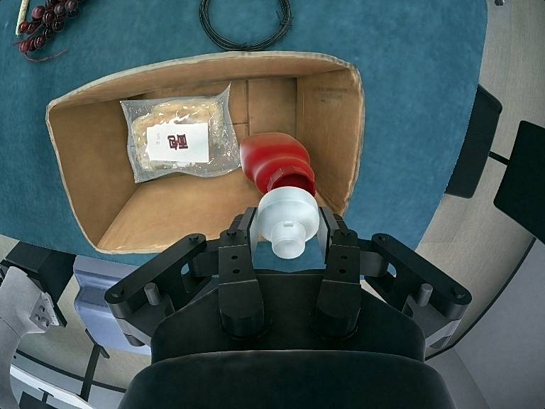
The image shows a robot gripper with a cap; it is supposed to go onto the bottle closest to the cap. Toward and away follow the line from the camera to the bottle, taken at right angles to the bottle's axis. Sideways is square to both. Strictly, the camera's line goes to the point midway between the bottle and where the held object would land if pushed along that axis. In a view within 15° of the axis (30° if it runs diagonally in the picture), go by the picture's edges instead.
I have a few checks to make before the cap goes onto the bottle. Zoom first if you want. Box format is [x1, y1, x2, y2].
[210, 130, 360, 280]
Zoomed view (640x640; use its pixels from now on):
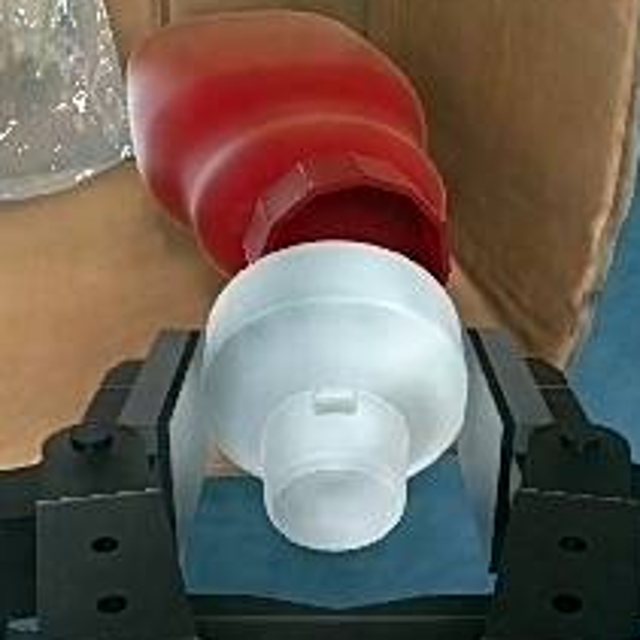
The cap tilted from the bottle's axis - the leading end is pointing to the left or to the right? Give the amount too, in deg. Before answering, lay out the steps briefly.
Leading end at (333, 343)
30 mm back along its center line: (335, 482)
If it were straight, that would be at (379, 450)
The difference has a component of 54.8 px to the left
At about 7.16 px/mm, that's 54.8 / 7.16 = 7.7 mm
Its back end leans asin(7.7 / 30) = 15° that way, so its leading end points to the right
So: Right, 15°
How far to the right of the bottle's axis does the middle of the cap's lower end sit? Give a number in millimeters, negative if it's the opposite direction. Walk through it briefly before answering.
Leading end at (333, 343), bottle at (355, 272)
Gap along the axis ≈ 15.3 mm
Pushed straight on, it lands at (315, 301)
Its miss has a component of 49.1 px to the left
Scale that way ≈ 5.69 px/mm
Offset = 49.1 / 5.69 = 8.6 mm
So: -8.6
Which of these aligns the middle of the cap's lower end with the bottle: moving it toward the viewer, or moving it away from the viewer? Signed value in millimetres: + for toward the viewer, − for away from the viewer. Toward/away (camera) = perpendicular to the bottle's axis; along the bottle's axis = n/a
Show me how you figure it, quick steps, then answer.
Leading end at (333, 343), bottle at (355, 272)
Gap along the axis ≈ 15.3 mm
Pushed straight on, it lands at (315, 301)
Its miss has a component of 8.6 px away from the viewer
Scale that way ≈ 4.97 px/mm
Offset = 8.6 / 4.97 = 1.7 mm
So: 1.7
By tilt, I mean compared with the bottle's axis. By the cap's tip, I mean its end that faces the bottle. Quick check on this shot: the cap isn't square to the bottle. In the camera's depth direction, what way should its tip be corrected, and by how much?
Away from the camera, 5°
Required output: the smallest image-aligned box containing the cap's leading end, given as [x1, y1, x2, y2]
[206, 238, 459, 432]
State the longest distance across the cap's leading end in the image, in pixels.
253 px
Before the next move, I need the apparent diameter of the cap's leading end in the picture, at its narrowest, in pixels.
193 px
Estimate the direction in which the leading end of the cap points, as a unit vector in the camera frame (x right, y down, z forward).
[0.04, -0.63, 0.78]
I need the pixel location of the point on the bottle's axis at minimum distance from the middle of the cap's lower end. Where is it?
(377, 312)
